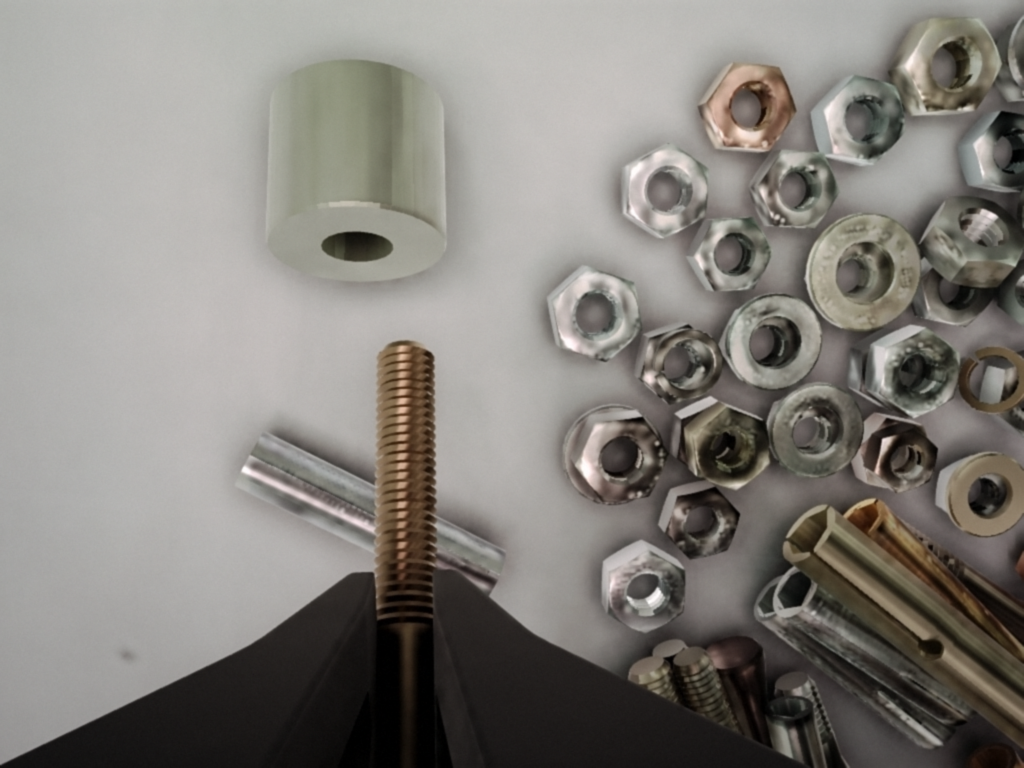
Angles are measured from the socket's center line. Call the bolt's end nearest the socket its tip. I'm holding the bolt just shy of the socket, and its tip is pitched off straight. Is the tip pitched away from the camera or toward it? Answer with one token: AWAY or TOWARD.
AWAY

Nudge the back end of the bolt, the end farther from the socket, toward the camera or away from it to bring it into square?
Away from it

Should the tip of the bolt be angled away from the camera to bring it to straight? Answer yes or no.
no

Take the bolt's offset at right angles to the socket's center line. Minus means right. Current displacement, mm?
-6.6 mm

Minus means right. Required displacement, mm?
6.6 mm

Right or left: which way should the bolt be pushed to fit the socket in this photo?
It should be pushed to the left.

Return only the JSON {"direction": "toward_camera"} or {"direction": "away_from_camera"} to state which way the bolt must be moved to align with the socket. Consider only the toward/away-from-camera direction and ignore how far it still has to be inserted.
{"direction": "away_from_camera"}

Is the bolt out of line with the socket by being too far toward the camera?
Yes
